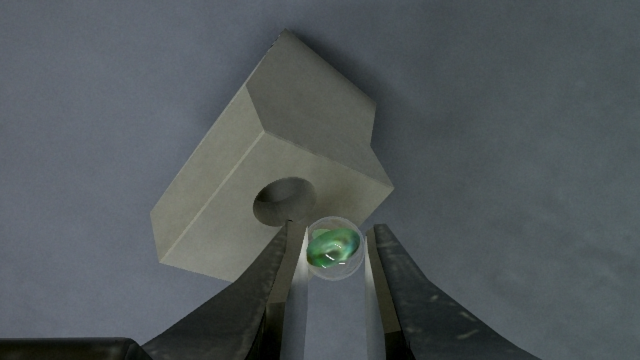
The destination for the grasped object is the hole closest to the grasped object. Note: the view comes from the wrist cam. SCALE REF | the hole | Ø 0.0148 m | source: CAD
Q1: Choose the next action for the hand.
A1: Swing the grasped object's tail end 4° to the near side, pivoting on its leading end. Move the grasped object 6 mm left and 7 mm to the near side. Then guide it straight in.
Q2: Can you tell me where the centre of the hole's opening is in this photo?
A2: [285, 202]
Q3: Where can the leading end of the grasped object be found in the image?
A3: [323, 225]
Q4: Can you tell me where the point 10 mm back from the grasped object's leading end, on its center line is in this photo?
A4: [337, 258]
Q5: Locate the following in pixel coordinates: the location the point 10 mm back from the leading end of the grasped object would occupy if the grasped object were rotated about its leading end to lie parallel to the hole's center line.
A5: [337, 257]
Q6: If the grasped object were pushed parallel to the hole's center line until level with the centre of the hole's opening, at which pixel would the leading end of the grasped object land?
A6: [316, 211]
